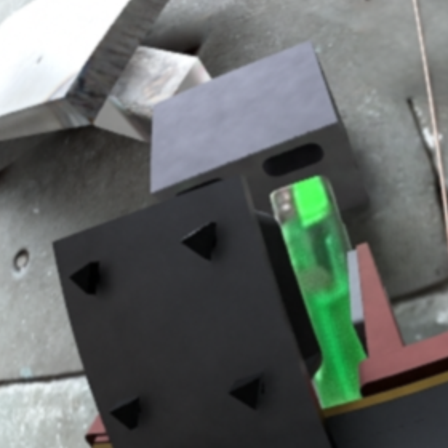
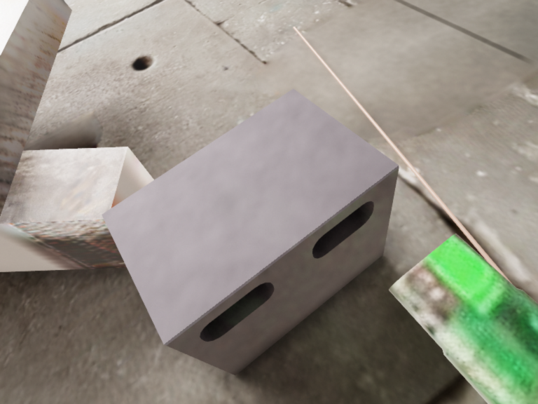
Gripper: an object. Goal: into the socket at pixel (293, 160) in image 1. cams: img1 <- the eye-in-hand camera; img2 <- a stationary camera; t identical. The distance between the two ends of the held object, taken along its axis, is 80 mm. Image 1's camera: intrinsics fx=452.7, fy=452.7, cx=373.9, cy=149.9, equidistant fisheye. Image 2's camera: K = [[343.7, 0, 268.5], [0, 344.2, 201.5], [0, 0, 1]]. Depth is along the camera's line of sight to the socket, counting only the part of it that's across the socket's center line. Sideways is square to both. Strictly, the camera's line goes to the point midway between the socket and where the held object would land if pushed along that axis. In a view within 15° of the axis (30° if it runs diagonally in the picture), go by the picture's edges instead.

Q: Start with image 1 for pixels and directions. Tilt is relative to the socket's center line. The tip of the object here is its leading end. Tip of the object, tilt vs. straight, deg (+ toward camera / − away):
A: 7°
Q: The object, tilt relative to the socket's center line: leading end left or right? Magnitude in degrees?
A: 0 degrees
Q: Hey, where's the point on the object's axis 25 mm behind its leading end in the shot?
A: (317, 254)
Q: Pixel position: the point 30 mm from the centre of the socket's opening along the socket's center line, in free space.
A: (308, 221)
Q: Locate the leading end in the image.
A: (300, 189)
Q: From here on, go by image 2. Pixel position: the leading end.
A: (422, 261)
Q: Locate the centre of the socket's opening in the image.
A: (343, 230)
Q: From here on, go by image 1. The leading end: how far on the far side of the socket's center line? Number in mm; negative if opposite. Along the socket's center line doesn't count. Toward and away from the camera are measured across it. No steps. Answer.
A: -15.8
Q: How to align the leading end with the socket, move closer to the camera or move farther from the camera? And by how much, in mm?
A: 15.8 mm farther
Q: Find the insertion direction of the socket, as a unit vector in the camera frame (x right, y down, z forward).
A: [-0.29, -0.75, 0.59]
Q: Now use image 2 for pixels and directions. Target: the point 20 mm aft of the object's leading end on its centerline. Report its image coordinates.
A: (490, 330)
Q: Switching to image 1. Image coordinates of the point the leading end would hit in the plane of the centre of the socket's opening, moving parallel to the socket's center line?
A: (287, 135)
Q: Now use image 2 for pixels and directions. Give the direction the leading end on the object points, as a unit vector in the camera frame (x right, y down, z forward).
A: [-0.58, -0.69, 0.43]
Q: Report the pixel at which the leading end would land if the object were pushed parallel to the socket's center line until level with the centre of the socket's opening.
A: (351, 199)
